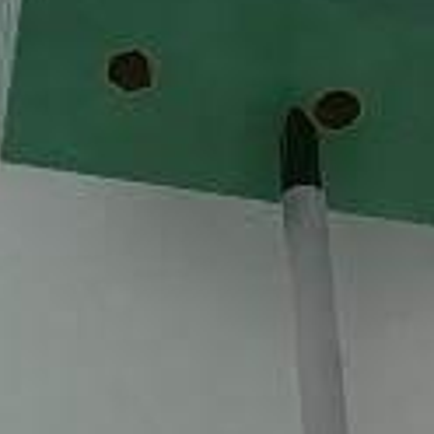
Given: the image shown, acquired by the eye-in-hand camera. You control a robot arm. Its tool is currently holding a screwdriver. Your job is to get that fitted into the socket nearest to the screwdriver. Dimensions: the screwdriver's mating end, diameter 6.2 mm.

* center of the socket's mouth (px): [337, 110]
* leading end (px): [294, 110]
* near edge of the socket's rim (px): [332, 91]
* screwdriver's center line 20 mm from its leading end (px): [306, 233]
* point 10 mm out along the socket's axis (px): [350, 162]
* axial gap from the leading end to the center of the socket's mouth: 0.6 mm
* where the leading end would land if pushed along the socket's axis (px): [293, 107]

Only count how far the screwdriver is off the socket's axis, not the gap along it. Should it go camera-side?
No.

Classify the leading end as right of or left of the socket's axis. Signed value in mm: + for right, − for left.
-5.9

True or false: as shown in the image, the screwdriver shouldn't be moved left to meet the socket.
True

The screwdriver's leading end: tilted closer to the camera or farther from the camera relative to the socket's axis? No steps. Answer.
closer

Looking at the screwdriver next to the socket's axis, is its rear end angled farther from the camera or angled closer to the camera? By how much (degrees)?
7° farther
